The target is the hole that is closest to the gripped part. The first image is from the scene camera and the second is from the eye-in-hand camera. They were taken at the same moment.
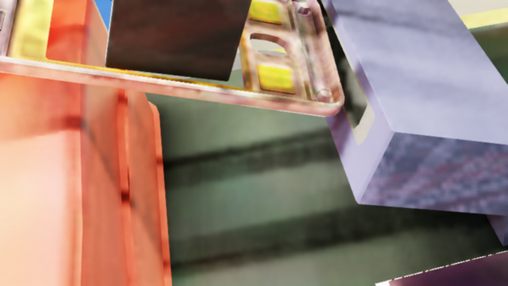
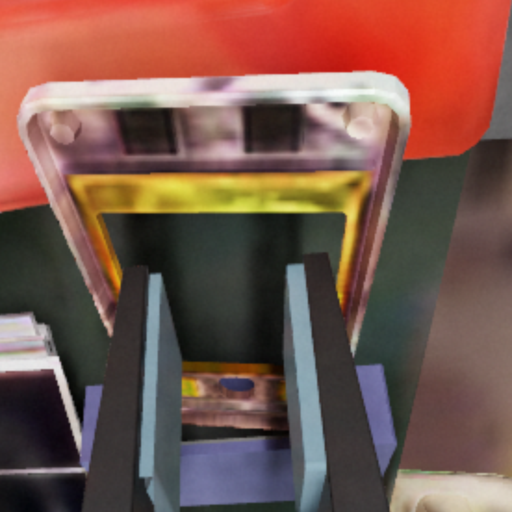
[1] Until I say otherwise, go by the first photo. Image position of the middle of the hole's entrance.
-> (335, 58)

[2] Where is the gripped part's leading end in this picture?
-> (328, 53)

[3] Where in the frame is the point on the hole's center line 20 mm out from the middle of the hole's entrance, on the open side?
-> (267, 48)

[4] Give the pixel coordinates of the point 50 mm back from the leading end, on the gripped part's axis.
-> (150, 24)

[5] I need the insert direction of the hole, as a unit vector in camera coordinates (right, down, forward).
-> [0.95, 0.10, 0.29]

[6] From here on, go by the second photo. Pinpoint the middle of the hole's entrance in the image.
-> (232, 423)

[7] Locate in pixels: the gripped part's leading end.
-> (240, 419)

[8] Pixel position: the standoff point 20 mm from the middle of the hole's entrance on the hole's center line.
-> (225, 387)

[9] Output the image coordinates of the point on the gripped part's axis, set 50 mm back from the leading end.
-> (228, 308)

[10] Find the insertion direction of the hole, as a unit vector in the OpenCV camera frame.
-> [0.13, 0.45, 0.88]

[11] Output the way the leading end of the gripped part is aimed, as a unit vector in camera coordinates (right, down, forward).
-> [0.11, 0.45, 0.89]

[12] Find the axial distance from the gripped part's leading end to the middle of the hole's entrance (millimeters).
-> 1.4 mm

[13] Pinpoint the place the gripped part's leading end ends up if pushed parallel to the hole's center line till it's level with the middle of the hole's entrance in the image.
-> (240, 422)

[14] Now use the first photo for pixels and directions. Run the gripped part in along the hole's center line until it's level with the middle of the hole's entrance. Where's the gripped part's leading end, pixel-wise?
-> (333, 54)

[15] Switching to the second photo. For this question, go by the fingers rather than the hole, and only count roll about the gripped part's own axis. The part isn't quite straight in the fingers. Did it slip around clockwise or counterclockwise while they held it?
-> It slipped around clockwise, 6 degrees.

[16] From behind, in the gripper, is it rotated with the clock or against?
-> with

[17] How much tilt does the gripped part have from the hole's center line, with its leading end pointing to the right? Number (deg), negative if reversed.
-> -1

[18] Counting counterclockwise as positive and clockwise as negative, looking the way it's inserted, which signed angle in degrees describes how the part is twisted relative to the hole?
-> -7°

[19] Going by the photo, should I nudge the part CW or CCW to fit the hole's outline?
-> Nudge it 7° CCW.

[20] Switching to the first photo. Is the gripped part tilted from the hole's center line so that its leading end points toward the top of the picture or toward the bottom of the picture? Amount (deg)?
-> Down, 1°

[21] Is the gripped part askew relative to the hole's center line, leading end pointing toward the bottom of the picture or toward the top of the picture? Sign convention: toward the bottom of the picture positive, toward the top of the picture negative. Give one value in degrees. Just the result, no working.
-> 1
